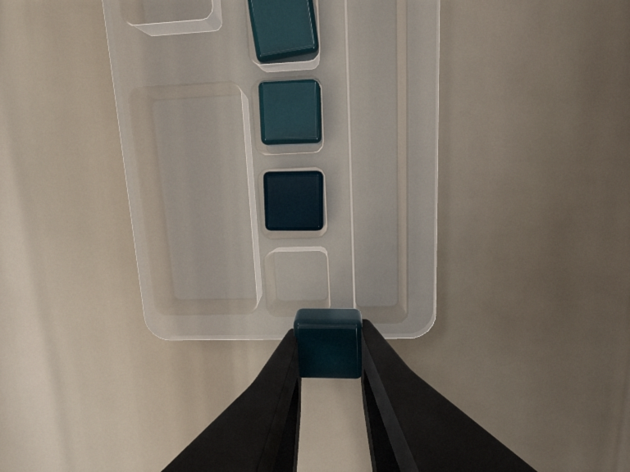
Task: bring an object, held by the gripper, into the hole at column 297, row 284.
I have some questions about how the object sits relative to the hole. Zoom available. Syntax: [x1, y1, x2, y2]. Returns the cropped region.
[210, 190, 440, 420]
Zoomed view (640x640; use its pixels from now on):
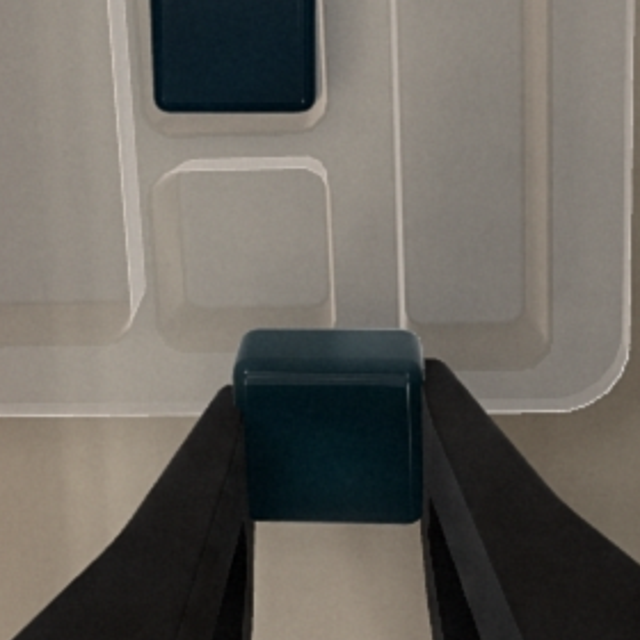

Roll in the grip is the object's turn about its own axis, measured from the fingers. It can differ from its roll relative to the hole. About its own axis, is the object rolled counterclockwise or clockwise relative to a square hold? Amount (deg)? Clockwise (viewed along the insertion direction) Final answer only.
0 degrees

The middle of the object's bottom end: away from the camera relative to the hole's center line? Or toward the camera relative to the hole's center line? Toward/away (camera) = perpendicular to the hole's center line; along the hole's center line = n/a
Away

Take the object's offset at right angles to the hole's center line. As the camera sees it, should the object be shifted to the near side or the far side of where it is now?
the near side

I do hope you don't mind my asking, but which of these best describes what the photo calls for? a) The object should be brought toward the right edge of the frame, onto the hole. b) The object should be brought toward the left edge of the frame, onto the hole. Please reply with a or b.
b

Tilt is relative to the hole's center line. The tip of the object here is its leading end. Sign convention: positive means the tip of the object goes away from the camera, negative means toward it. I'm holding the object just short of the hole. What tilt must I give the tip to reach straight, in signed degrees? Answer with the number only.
8
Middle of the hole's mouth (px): (242, 261)
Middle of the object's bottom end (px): (333, 399)
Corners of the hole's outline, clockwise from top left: (147, 172), (329, 166), (336, 348), (160, 351)
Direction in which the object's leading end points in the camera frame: [0.09, -0.30, 0.95]
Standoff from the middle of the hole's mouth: 0.8 cm
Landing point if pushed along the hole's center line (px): (335, 370)
